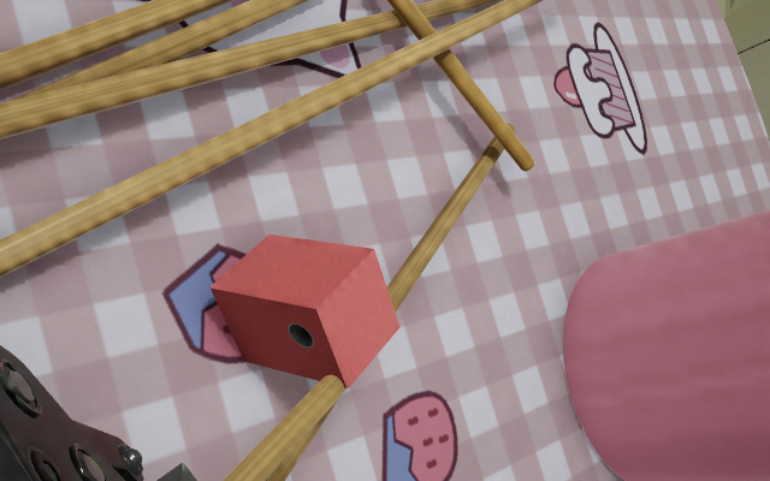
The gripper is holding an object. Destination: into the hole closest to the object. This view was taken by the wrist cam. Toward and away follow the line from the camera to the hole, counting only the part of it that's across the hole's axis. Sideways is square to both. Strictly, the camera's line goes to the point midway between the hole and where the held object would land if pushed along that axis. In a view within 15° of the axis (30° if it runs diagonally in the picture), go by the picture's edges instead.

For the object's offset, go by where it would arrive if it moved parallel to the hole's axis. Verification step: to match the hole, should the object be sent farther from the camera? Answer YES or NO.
YES

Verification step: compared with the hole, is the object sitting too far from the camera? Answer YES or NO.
NO

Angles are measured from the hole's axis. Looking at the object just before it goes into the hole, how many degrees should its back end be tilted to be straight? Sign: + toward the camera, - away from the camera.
-11°

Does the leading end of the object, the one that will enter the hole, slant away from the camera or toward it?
away

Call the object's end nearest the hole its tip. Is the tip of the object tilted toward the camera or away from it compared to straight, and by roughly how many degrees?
Away from the camera, 11°

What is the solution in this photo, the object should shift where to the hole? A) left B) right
A

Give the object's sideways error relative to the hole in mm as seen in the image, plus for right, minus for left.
+12.3 mm
